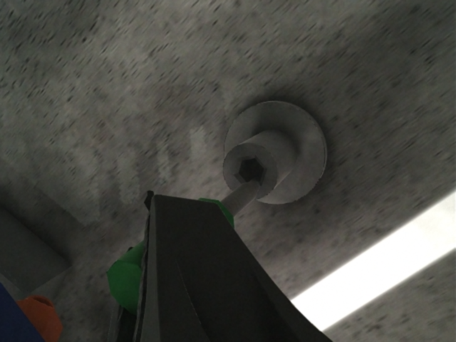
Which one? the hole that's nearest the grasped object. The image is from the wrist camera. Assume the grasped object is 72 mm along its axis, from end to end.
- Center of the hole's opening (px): (249, 171)
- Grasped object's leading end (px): (256, 184)
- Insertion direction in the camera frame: [0.33, -0.22, 0.92]
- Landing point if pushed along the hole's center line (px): (259, 181)
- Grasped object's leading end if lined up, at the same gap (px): (246, 174)

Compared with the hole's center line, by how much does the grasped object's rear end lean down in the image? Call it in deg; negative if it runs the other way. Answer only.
8.6

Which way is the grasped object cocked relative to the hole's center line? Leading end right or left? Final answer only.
Right

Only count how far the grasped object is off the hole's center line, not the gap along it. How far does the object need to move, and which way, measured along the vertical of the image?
3.5 mm toward the top

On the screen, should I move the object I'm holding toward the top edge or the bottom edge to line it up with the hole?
top
